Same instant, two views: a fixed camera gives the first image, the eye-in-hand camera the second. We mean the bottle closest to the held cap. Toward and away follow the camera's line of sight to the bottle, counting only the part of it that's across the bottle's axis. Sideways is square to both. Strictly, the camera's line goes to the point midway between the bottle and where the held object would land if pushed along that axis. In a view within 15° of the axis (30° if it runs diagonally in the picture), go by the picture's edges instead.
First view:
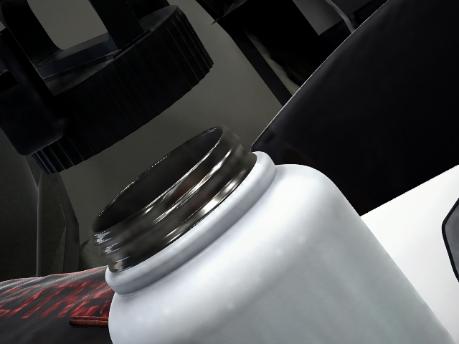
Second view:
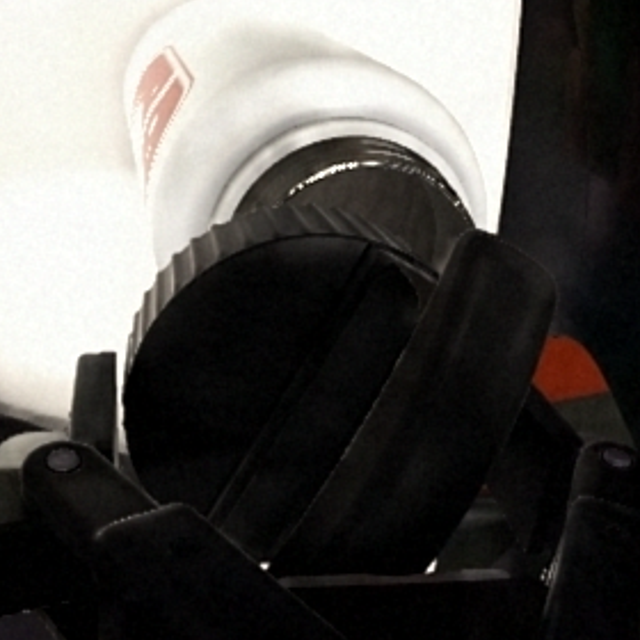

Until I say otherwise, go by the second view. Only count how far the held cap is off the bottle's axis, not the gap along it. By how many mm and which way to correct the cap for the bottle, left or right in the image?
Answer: 22.2 mm right
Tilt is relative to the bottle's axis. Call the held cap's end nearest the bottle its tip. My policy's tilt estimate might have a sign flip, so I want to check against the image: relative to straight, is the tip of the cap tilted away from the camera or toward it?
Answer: The tip is tilted away from the camera.
